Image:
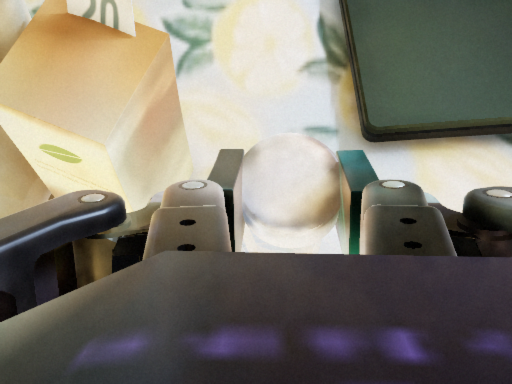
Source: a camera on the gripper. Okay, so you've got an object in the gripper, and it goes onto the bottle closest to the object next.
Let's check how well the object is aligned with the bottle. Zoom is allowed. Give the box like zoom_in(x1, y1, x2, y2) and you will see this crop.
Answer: zoom_in(180, 120, 380, 320)
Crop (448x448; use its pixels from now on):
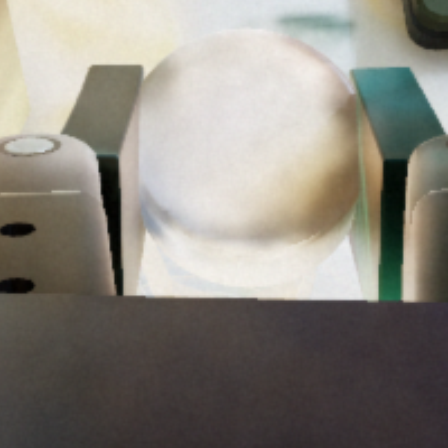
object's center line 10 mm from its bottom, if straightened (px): (252, 144)
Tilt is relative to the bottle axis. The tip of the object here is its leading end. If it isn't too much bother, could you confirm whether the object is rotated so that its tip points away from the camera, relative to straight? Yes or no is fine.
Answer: Yes
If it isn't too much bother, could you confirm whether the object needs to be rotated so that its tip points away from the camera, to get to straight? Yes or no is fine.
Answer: No
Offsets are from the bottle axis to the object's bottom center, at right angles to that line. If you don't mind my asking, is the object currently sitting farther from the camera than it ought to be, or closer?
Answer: farther
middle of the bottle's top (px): (229, 225)
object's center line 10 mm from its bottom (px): (247, 149)
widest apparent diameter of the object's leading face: 230 px
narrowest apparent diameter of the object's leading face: 213 px
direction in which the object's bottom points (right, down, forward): [0.04, 0.36, 0.93]
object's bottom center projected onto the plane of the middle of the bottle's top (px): (244, 189)
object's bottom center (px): (246, 179)
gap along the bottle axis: 3.2 mm
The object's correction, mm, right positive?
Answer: -1.2 mm
